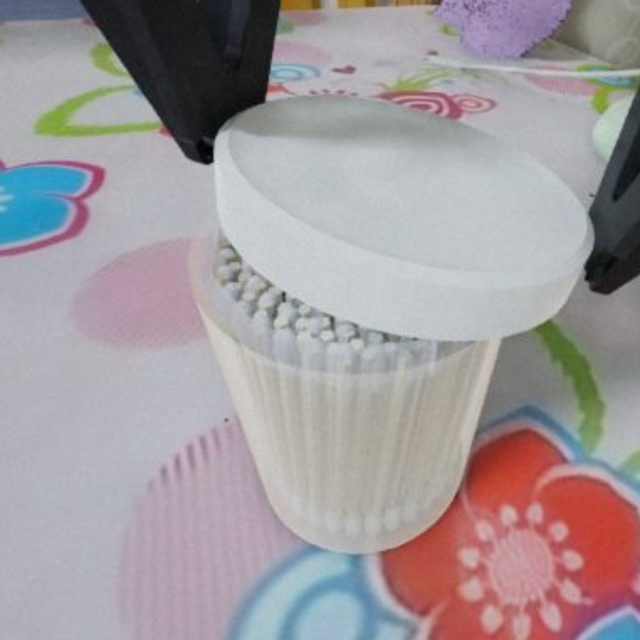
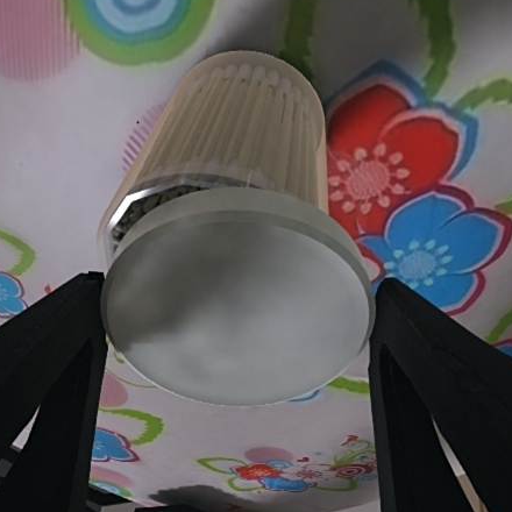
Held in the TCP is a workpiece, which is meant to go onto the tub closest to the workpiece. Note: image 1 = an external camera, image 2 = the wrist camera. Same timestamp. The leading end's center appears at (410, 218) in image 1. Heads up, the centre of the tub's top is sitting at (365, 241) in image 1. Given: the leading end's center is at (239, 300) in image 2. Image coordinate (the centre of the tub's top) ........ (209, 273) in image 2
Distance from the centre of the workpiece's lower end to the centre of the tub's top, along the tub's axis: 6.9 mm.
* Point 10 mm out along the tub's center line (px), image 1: (365, 190)
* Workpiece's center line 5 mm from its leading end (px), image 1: (416, 190)
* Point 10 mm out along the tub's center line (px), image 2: (201, 306)
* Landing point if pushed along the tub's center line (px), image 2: (243, 277)
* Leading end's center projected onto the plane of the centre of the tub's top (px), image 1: (407, 252)
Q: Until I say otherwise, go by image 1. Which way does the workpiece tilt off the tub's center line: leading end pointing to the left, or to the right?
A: Left
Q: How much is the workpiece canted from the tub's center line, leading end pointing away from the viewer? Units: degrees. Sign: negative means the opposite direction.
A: -5
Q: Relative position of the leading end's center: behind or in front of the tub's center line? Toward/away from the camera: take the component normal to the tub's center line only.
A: In front
